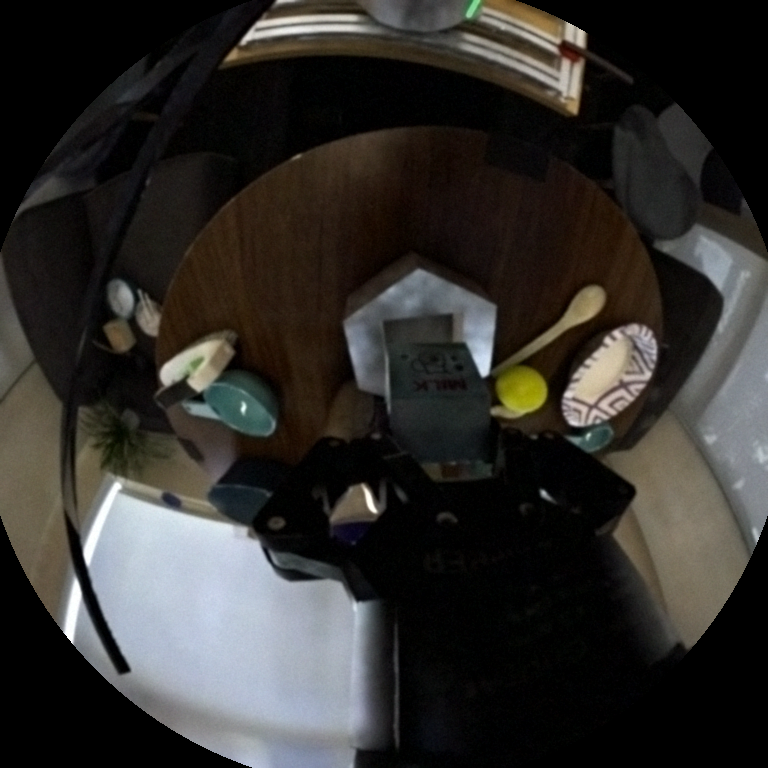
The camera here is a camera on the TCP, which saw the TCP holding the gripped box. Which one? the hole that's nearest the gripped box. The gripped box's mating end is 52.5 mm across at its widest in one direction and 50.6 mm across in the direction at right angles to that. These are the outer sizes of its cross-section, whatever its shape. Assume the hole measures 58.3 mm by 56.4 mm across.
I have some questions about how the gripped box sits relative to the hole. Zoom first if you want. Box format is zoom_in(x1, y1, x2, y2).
zoom_in(300, 260, 560, 520)
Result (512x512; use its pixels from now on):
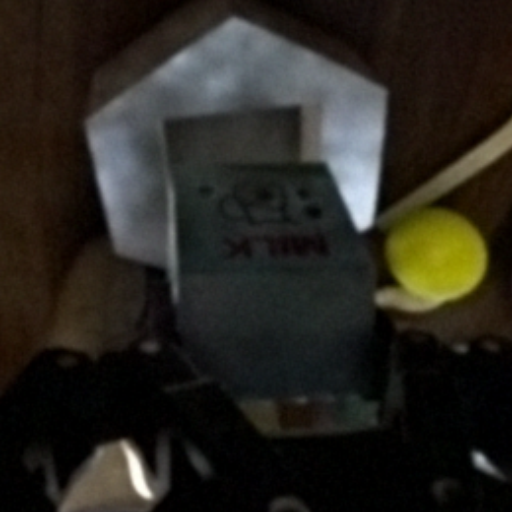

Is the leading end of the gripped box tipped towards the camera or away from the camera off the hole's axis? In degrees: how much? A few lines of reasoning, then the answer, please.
If it were straight, the gripped box would be seen about 40° from end-on
It's seen about 39° from end-on
Its back end leans 40 - 39 = 1° towards the camera, so its leading end points away from the camera
=> 1° away

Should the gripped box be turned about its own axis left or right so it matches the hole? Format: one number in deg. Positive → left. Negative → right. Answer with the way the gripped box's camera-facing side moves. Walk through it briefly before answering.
Across its leading end, its midline runs from (168, 221) to (314, 219)
Matched to the hole, that would run from (169, 228) to (315, 212)
So it's rolled about 7° right
=> 7

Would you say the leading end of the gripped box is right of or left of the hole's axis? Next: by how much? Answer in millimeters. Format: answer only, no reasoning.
4.0 mm left

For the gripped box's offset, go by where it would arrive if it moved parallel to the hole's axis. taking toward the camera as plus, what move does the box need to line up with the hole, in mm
+4.6 mm

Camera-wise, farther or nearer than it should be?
Farther
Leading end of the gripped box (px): (243, 220)
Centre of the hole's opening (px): (244, 177)
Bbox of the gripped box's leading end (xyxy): [168, 159, 326, 274]
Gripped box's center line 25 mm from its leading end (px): (253, 269)
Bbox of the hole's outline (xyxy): [156, 102, 322, 243]
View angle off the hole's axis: 35°
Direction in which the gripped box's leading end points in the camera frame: [-0.03, -0.65, 0.76]
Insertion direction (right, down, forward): [-0.03, -0.66, 0.75]
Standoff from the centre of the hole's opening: 18.6 mm
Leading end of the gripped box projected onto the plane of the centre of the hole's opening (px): (236, 189)
